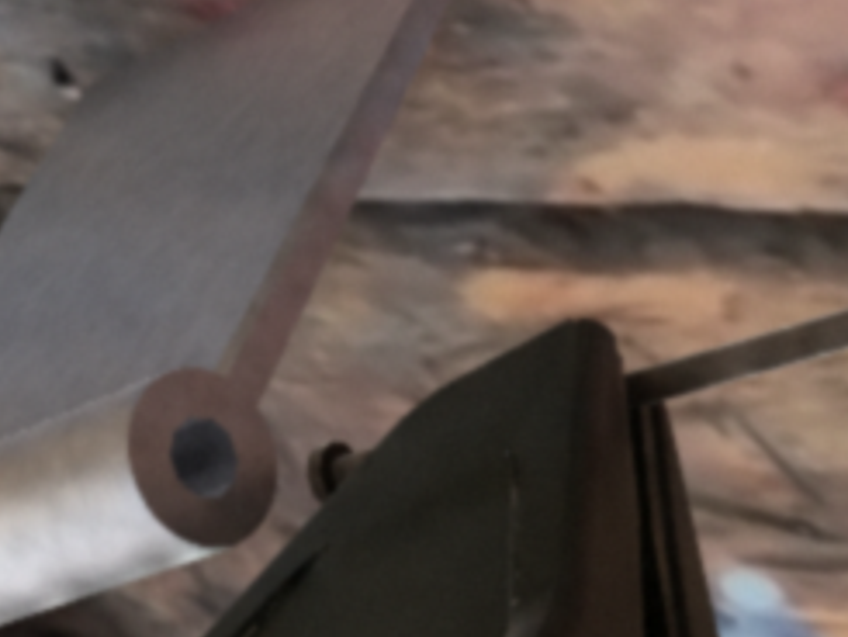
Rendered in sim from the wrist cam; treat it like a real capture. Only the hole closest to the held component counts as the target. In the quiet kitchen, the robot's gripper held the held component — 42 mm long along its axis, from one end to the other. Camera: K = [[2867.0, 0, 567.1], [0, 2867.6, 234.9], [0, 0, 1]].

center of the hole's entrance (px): (204, 457)
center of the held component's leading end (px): (329, 478)
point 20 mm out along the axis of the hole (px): (430, 372)
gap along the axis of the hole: 4.0 mm
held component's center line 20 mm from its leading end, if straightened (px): (565, 395)
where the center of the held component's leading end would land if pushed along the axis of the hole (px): (286, 493)

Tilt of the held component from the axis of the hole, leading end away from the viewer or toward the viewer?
toward

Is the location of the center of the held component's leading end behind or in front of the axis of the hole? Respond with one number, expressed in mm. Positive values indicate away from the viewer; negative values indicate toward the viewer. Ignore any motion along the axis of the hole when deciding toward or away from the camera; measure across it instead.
4.9

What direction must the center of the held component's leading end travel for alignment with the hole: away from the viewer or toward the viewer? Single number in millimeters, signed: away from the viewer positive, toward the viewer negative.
-4.9
